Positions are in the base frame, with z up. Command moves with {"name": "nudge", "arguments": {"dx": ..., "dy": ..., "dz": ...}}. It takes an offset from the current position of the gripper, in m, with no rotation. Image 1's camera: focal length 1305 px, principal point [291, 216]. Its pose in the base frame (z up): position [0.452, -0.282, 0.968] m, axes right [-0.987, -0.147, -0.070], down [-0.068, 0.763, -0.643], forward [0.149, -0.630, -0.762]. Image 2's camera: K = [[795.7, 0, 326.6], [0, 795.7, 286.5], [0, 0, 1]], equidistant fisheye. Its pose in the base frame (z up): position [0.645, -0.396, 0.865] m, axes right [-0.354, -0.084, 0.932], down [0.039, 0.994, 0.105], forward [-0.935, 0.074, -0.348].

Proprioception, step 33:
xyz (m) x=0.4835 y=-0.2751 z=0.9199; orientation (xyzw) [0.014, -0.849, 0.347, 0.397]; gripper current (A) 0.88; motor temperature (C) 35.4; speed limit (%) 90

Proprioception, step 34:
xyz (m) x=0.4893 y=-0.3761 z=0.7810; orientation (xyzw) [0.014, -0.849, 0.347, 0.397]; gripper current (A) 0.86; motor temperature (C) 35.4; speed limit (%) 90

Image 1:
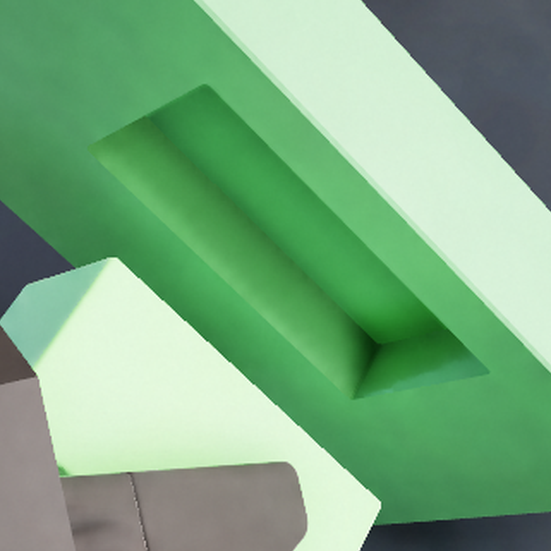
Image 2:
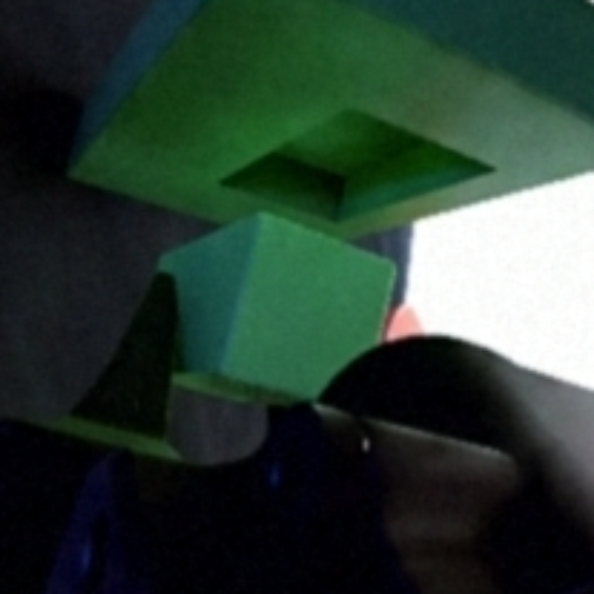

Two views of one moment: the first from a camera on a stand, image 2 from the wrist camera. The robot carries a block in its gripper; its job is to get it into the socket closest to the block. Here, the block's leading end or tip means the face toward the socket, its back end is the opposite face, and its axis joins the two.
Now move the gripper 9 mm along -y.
{"name": "nudge", "arguments": {"dx": 0.0000, "dy": -0.0090, "dz": 0.0000}}

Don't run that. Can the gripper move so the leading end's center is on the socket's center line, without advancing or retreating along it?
{"name": "nudge", "arguments": {"dx": -0.0052, "dy": 0.0015, "dz": 0.0116}}

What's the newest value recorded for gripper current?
0.86 A
